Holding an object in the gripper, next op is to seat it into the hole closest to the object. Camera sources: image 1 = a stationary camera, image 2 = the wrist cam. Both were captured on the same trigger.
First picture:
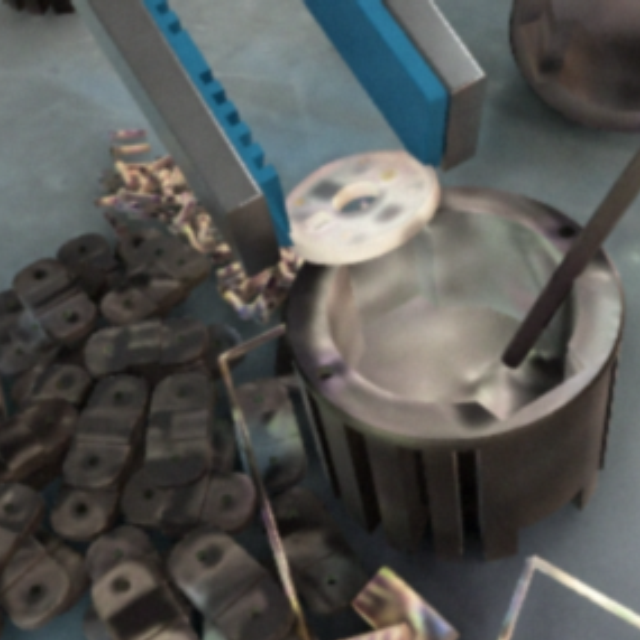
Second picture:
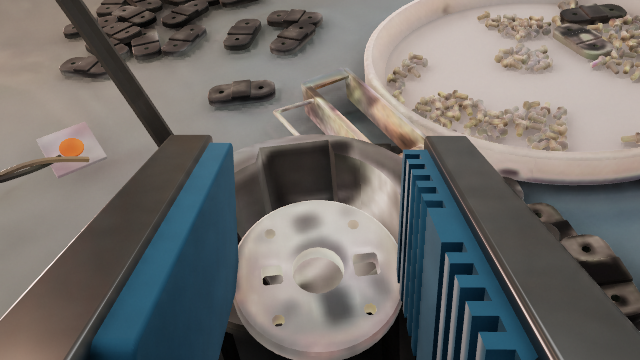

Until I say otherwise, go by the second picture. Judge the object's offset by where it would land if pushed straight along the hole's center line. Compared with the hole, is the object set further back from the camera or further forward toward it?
Further forward

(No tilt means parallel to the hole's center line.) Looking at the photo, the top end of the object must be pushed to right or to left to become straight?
left

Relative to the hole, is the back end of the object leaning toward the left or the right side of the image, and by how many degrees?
Toward the right side, 3 degrees

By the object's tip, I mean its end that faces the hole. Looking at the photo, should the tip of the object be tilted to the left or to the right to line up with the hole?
To the right.

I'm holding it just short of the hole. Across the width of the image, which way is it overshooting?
To the right.

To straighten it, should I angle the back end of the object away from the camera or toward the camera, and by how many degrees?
Away from the camera, 13 degrees

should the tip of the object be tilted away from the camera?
no
